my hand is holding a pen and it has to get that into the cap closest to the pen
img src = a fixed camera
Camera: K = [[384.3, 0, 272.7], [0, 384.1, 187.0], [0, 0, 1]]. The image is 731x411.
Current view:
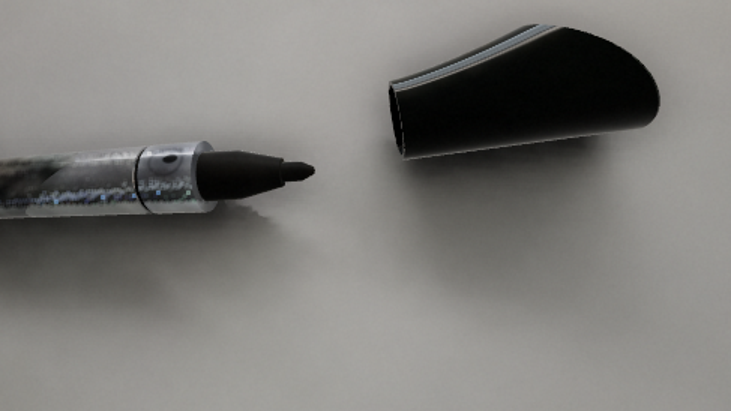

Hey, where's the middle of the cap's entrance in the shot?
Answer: (396, 120)
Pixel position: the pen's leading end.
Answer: (315, 170)
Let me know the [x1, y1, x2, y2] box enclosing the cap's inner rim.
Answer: [389, 85, 403, 155]
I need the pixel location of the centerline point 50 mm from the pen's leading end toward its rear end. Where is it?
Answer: (104, 182)
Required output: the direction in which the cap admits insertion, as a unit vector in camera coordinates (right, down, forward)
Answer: [0.96, -0.17, -0.22]
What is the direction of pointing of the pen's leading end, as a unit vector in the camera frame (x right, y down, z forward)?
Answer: [0.97, -0.05, -0.25]
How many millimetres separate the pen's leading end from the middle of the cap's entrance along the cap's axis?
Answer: 17.2 mm
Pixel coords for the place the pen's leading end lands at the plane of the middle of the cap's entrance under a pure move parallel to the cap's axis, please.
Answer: (403, 154)
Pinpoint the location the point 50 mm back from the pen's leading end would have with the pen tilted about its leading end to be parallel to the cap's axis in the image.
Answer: (103, 209)
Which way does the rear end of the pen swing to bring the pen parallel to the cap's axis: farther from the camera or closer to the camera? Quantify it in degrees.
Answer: closer, 2°
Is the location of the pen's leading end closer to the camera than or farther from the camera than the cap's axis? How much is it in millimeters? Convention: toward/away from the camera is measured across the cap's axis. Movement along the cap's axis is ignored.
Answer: Can't tell exactly from this view: somewhere between 5.0 mm closer and 6.0 mm farther. A closer look or another angle would help.
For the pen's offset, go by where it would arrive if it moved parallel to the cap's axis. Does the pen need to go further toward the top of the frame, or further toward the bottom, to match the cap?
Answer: Further toward the top
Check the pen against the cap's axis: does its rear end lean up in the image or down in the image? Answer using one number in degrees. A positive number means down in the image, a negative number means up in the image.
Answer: -7
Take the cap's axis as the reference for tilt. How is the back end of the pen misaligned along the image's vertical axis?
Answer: Tilted up
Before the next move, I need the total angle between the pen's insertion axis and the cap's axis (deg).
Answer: 7°
